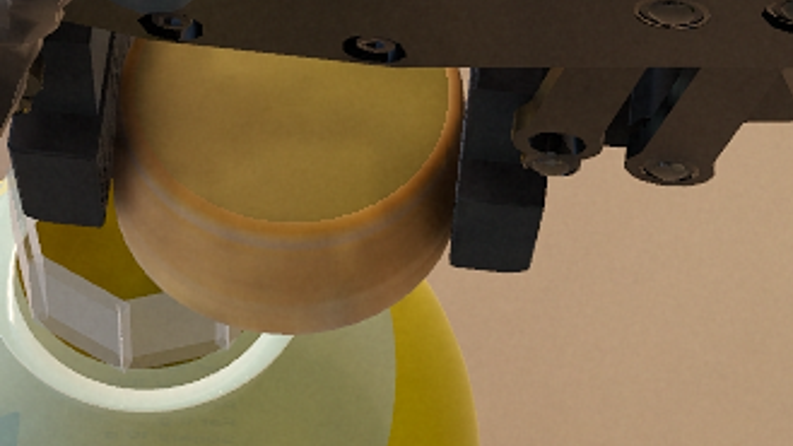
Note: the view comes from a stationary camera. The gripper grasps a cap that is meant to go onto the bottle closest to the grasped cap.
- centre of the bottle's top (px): x=147, y=189
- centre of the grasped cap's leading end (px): x=287, y=187
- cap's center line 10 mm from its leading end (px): x=290, y=128
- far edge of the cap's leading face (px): x=286, y=44
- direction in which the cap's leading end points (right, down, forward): [-0.12, 0.56, 0.82]
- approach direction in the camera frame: [-0.11, 0.49, 0.86]
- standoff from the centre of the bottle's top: 8 mm
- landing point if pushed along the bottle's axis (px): x=286, y=229
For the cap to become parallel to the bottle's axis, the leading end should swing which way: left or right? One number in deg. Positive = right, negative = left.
1
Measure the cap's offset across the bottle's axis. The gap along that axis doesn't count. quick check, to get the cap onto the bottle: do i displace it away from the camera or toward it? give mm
away from the camera, 4 mm
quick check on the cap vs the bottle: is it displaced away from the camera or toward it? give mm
toward the camera, 4 mm
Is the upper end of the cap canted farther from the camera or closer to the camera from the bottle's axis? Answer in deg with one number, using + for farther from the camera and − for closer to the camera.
5
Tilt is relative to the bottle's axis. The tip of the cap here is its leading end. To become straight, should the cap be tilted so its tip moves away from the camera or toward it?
It should be tilted so its tip moves away from the camera.
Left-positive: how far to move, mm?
13 mm
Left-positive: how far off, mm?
-13 mm
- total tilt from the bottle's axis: 5°
